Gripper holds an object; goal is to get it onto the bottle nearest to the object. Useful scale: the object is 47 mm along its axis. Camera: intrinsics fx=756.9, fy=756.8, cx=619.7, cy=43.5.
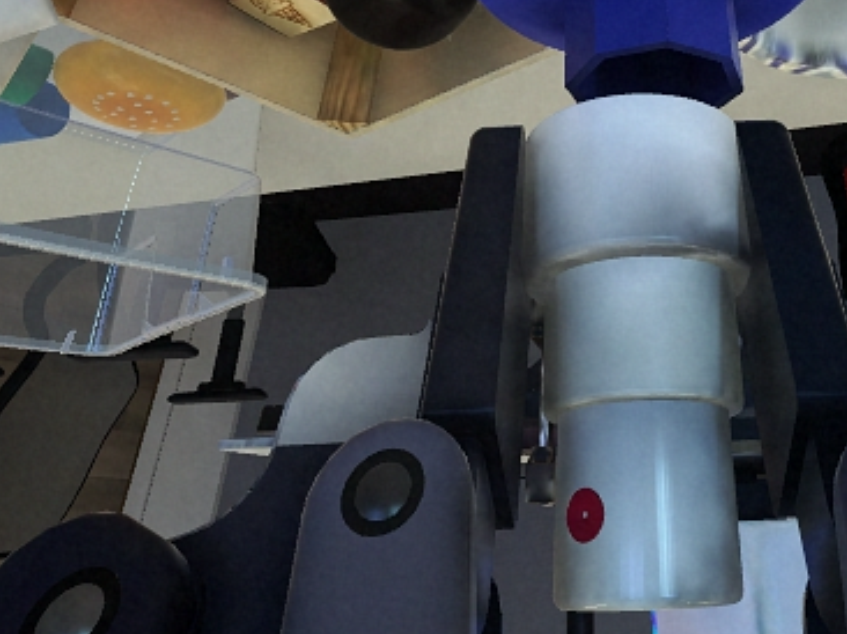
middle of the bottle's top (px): (655, 89)
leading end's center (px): (633, 147)
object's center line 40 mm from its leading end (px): (651, 517)
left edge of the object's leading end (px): (525, 152)
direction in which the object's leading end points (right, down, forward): [-0.03, -0.82, 0.57]
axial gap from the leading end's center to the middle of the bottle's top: 4.9 mm
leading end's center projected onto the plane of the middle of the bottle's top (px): (632, 112)
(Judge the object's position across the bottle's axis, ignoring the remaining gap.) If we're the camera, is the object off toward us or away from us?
away from us
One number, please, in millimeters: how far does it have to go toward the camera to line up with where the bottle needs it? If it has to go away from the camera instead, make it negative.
+6.0 mm
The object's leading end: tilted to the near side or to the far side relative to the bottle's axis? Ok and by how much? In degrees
far side, 2 degrees
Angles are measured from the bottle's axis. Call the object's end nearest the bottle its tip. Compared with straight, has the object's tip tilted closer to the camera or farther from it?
Farther from the camera.
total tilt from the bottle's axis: 2 degrees
